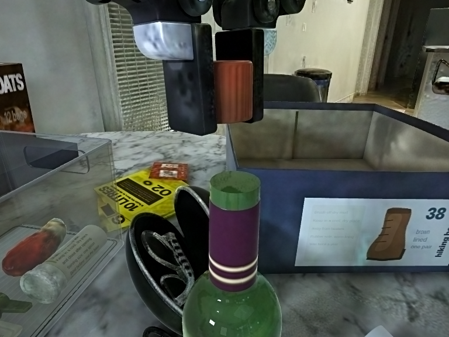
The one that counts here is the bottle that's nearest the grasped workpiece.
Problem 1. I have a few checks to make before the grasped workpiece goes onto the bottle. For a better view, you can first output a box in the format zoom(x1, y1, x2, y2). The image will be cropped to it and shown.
zoom(110, 40, 310, 240)
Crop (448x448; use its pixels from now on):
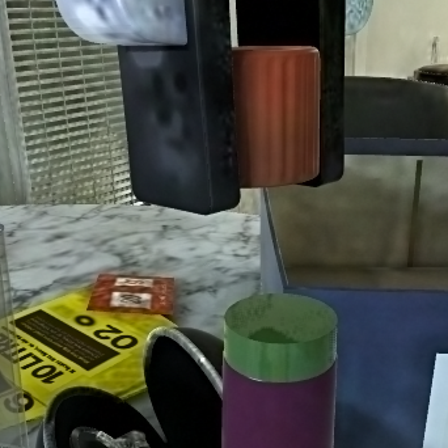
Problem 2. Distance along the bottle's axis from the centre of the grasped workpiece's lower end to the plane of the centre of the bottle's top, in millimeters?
23 mm
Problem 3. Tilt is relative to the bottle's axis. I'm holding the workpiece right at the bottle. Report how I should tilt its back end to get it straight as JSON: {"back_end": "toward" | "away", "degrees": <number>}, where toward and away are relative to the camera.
{"back_end": "toward", "degrees": 3}
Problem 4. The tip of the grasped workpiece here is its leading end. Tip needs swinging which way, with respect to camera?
Away from the camera.
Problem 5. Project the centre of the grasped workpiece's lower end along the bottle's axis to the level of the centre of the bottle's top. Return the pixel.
(253, 290)
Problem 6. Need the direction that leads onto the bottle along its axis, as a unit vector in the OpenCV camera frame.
[-0.01, 0.92, 0.40]
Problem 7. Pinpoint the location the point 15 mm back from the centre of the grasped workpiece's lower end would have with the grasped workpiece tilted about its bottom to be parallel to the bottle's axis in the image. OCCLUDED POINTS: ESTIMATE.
(253, 89)
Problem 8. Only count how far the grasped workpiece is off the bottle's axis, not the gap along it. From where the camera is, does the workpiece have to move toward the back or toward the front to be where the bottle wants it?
front
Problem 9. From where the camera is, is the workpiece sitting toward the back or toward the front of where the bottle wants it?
back
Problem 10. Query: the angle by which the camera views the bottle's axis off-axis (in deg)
64
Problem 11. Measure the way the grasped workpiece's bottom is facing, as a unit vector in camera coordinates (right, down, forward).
[0.02, 0.94, 0.35]
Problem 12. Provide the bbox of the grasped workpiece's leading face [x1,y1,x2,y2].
[187, 162, 318, 188]
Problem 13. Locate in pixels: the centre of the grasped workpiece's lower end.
(253, 174)
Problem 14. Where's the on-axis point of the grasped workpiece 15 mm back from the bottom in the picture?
(251, 89)
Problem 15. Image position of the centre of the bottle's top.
(280, 316)
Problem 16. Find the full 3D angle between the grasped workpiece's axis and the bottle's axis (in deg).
3
